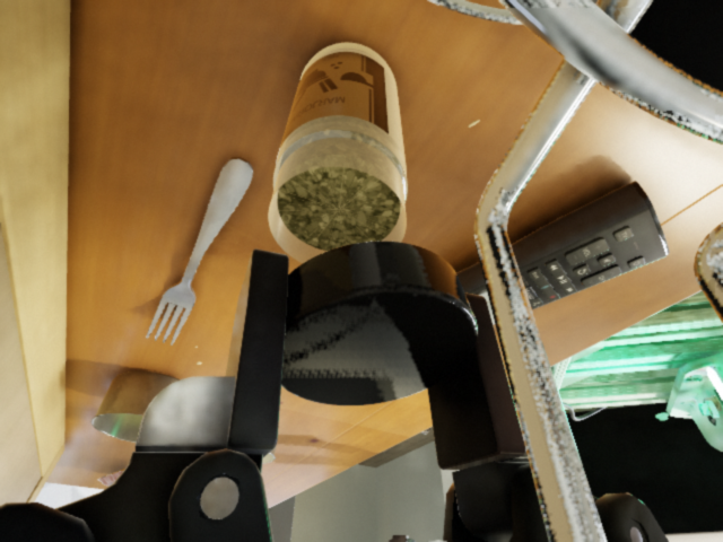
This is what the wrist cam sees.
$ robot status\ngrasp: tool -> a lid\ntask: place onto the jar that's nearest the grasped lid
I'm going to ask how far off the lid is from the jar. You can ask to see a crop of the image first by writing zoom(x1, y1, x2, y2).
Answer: zoom(170, 100, 550, 480)
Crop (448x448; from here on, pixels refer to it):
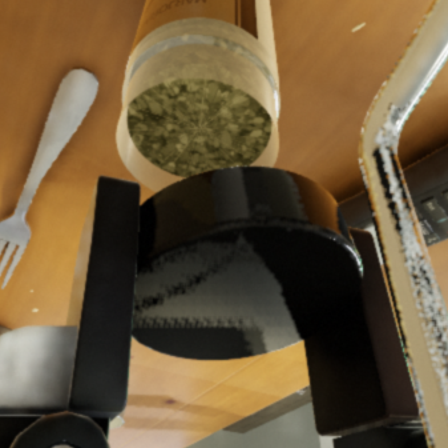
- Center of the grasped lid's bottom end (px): (232, 250)
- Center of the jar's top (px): (199, 128)
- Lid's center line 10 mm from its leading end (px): (240, 292)
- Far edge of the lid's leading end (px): (227, 309)
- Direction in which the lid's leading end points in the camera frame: [-0.14, -0.71, 0.69]
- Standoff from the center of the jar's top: 37 mm
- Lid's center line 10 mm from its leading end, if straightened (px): (232, 294)
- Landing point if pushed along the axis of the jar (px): (232, 131)
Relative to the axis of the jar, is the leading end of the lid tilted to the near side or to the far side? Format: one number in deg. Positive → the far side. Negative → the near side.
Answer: +2
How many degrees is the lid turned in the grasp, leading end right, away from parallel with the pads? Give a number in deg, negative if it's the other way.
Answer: -1
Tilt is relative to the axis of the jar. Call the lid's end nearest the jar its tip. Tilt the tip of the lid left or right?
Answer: Right
